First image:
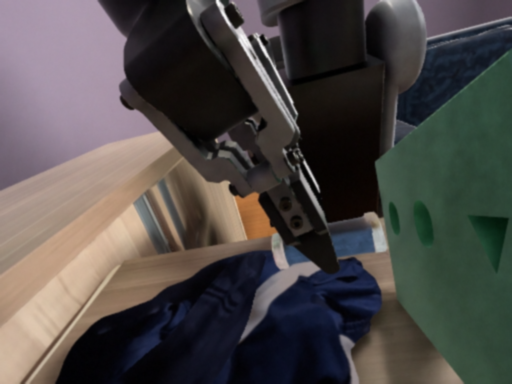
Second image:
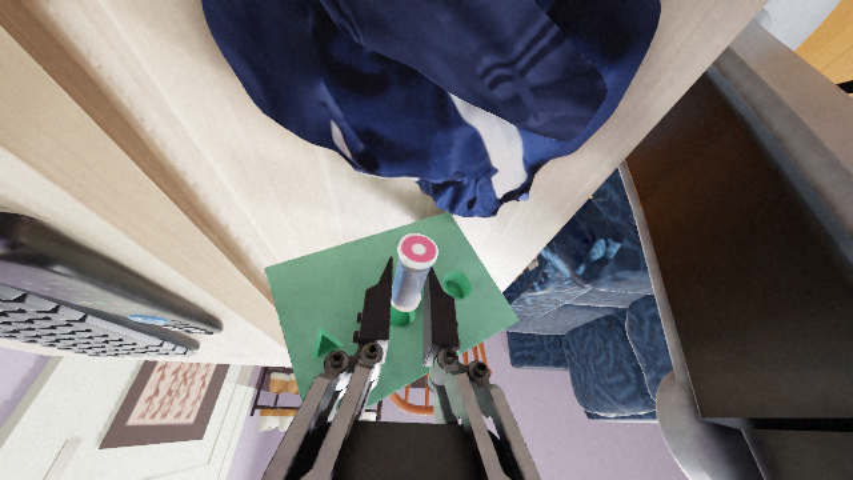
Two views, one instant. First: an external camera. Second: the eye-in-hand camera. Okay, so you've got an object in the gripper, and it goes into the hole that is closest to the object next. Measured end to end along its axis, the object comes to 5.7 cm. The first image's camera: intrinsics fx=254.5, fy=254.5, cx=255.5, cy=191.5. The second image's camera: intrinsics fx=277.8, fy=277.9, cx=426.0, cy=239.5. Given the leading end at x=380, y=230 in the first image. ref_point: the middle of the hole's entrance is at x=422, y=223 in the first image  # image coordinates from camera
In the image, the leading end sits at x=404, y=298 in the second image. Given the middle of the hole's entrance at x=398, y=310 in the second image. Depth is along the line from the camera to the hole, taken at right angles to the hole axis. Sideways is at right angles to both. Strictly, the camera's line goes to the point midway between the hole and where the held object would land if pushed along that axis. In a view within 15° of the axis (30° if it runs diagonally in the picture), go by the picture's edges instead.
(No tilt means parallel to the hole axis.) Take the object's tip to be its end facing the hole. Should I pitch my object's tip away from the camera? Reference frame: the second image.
Yes.
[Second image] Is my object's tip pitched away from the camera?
No.
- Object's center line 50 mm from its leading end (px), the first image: x=288, y=248
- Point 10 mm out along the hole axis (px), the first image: x=400, y=225
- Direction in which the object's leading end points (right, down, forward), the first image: [0.93, -0.25, -0.29]
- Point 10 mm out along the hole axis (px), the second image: x=400, y=306
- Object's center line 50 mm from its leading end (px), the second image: x=419, y=254
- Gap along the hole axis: 19.2 mm
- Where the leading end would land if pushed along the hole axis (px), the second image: x=399, y=307
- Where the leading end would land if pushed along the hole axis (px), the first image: x=422, y=226
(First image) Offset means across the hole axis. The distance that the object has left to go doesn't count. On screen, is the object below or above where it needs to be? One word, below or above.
below
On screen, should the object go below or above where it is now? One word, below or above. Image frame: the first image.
above
